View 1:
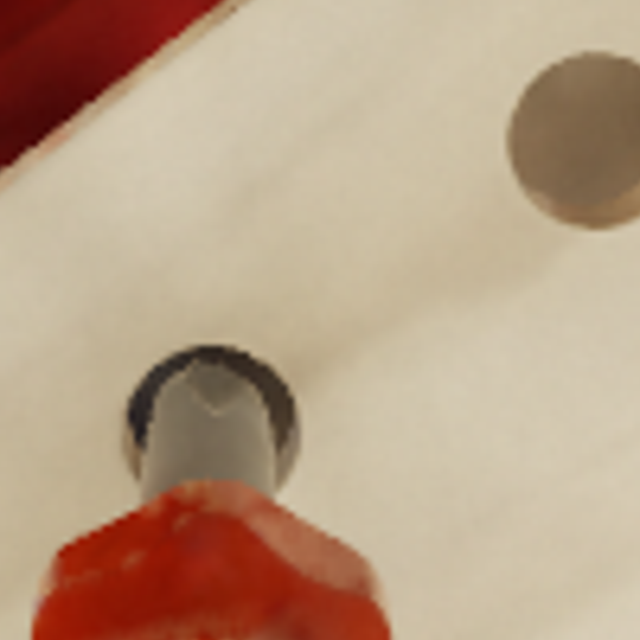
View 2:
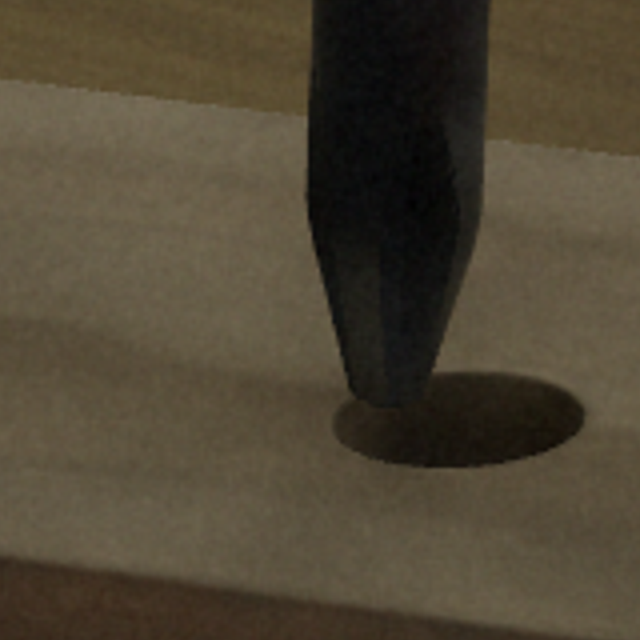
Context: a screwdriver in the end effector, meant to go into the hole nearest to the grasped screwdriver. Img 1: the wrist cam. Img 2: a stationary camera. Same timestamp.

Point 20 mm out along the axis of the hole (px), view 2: (443,99)
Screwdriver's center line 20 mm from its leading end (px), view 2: (398,74)
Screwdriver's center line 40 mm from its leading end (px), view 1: (208,579)
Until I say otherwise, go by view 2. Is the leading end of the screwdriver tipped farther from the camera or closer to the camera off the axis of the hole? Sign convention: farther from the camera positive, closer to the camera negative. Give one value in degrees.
-2
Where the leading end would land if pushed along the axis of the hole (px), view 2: (388,437)
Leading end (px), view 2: (386,399)
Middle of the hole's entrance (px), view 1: (212,433)
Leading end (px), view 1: (207,383)
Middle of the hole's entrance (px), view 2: (458,417)
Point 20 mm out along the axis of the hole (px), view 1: (214,504)
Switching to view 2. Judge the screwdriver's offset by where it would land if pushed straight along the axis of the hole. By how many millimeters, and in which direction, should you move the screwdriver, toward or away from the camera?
2.5 mm away from the camera
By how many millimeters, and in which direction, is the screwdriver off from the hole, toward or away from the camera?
2.5 mm toward the camera
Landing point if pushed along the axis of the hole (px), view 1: (207,376)
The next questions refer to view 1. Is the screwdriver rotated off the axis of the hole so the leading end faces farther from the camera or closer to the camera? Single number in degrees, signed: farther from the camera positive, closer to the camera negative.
-5
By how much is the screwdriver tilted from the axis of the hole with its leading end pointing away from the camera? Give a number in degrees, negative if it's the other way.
-5
